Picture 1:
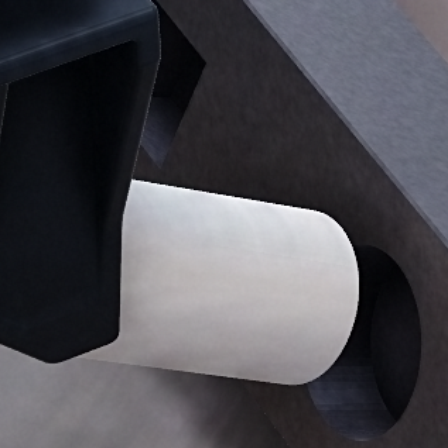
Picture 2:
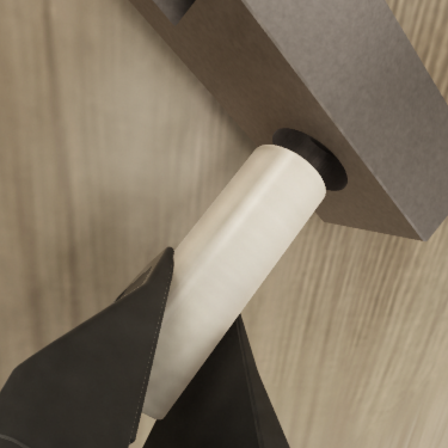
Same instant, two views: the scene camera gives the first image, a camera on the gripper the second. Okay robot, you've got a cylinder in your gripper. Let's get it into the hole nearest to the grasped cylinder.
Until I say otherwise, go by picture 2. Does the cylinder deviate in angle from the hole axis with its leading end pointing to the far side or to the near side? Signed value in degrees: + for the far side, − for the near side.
7

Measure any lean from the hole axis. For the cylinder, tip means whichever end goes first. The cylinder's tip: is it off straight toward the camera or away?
Away, by 7°.

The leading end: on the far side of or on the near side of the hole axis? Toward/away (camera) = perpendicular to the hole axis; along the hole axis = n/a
near side

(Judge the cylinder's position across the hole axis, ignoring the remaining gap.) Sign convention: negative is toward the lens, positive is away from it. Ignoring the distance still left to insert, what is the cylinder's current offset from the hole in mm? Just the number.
-7.1

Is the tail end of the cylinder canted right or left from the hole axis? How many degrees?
3° right

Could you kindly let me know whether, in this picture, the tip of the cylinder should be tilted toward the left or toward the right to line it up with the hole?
The tip should be tilted toward the right.

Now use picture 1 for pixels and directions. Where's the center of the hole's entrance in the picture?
(359, 342)

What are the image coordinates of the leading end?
(300, 297)

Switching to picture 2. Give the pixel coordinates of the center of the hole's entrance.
(308, 160)

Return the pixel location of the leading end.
(288, 175)

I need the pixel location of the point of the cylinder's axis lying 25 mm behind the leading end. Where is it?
(246, 229)

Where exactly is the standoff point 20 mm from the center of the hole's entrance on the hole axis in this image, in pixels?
(274, 201)

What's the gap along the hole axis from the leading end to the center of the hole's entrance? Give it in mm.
11.7 mm

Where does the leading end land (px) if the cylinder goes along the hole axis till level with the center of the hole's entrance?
(308, 150)

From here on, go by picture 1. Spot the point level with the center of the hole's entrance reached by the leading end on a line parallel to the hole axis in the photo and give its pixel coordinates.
(357, 298)

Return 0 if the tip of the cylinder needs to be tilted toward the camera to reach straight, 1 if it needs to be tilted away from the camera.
0

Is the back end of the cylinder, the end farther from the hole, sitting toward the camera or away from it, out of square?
Toward the camera
